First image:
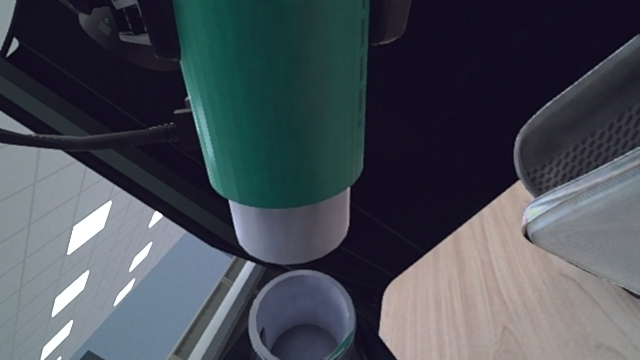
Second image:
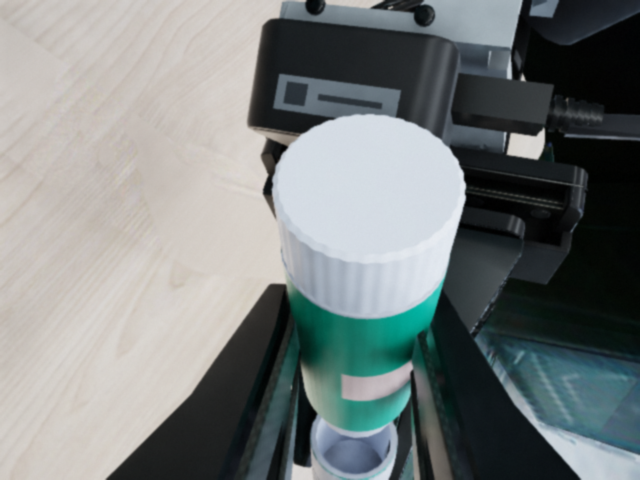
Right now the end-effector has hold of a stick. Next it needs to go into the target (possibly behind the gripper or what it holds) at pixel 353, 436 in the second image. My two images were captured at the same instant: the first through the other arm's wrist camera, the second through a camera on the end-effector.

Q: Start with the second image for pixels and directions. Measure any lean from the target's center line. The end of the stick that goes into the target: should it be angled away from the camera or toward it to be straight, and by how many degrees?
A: Toward the camera, 9°

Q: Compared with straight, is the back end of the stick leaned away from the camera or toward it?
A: Toward the camera

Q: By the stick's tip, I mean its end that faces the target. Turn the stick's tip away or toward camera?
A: toward

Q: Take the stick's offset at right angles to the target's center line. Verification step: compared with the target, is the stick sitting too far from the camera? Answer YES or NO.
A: NO

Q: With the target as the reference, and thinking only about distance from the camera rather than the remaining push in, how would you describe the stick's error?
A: Closer to the camera than the target

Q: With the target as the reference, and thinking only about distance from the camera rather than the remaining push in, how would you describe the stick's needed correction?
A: Further from the camera
